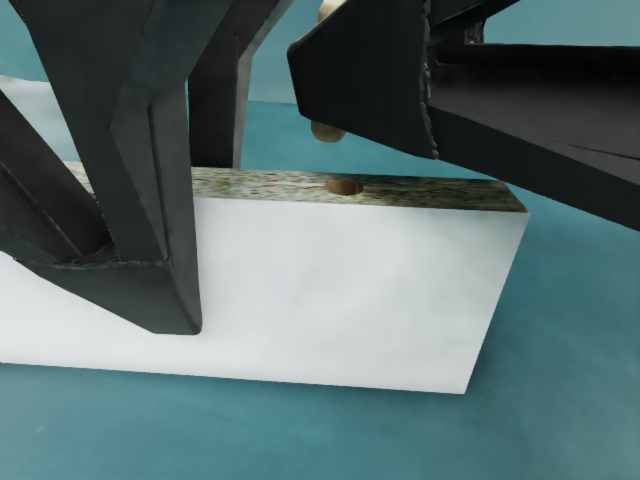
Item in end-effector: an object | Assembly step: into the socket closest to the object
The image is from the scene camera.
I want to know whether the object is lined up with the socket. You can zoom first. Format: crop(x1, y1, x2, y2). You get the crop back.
crop(190, 0, 460, 270)
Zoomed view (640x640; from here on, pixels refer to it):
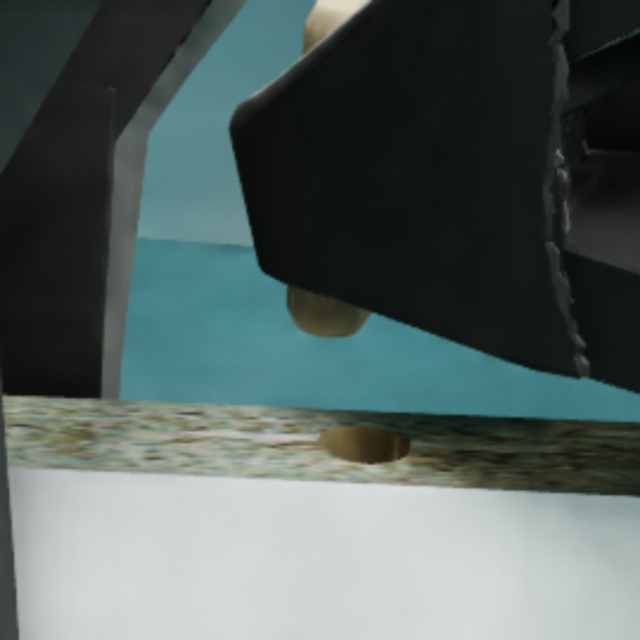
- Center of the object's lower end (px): [327, 324]
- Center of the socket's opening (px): [363, 443]
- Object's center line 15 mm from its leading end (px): [344, 146]
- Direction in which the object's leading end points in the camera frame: [-0.08, 0.75, 0.66]
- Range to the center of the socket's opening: 7.8 cm
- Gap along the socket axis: 8 mm
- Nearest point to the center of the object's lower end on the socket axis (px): [369, 352]
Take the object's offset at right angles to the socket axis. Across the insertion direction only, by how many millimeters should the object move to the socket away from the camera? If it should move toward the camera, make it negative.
-7 mm
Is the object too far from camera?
Yes
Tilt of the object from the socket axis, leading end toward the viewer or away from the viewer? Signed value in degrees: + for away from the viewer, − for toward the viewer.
9.0
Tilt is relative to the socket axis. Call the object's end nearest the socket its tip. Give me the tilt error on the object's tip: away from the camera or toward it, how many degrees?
Away from the camera, 9.0°
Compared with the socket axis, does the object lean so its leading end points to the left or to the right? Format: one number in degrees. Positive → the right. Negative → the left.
-3.8
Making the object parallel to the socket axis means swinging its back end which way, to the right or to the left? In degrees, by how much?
3.8° left
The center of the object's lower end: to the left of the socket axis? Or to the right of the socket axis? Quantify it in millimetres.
4 mm left
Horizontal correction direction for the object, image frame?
right
